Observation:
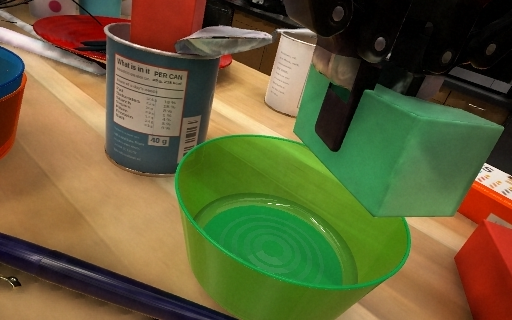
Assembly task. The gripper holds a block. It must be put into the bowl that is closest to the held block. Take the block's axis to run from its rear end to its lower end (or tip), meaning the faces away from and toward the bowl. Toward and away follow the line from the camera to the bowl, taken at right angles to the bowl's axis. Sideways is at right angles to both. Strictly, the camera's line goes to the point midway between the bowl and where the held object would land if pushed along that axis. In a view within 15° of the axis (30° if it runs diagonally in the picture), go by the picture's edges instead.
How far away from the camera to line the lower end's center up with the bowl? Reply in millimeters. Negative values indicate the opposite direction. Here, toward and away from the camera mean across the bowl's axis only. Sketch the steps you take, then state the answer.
Lower end at [359, 167], bowl at [293, 189]
Gap along the axis ≈ 25.0 mm
Pushed straight in, it lands at [339, 209]
Its miss has a component of 1.3 px towards the camera
Scale that way ≈ 1.05 px/mm
Offset = 1.3 / 1.05 = 1.2 mm
So: 1.2

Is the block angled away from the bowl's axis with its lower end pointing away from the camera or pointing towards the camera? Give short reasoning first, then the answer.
Lower end at [359, 167]
30 mm back along its center line: [383, 104]
If it were straight, that would be at [387, 106]
The difference has a component of 0.8 px away from the camera
At about 0.59 px/mm, that's 0.8 / 0.59 = 1.4 mm
Its rear end leans asin(1.4 / 30) = 3° that way, so its lower end points towards the camera
So: towards

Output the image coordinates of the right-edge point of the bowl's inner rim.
[408, 237]

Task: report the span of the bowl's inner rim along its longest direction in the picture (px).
241

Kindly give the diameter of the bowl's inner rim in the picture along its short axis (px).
131

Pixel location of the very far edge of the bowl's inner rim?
[316, 148]

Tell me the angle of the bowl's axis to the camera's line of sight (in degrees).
58

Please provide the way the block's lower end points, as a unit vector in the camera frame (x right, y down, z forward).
[-0.20, 0.88, 0.43]

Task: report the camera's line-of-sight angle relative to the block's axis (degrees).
68
